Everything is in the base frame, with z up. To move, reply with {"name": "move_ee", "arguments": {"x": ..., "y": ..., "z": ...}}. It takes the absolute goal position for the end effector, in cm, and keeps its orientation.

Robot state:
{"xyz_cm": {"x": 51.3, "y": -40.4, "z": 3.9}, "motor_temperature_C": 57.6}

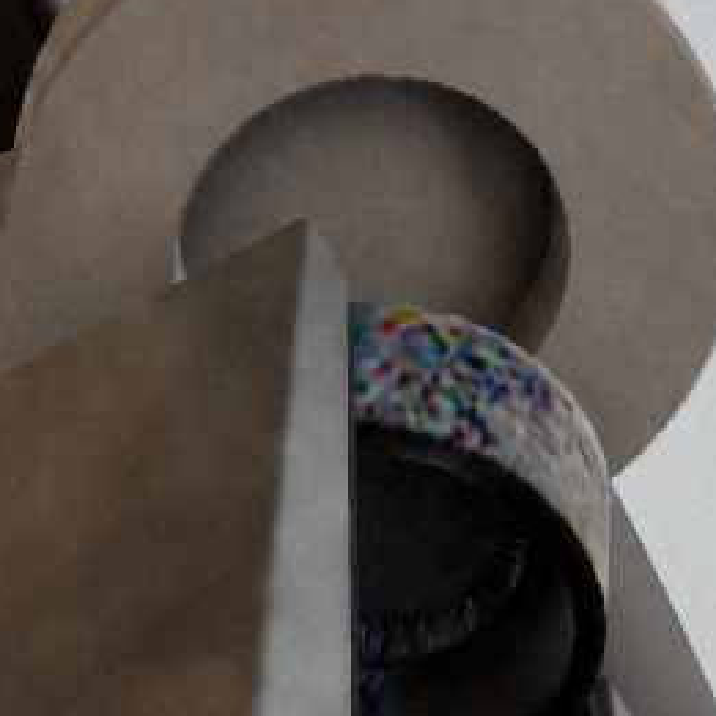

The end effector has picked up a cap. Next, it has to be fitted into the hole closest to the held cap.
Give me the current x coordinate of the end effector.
51.3
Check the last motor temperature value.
57.6 C
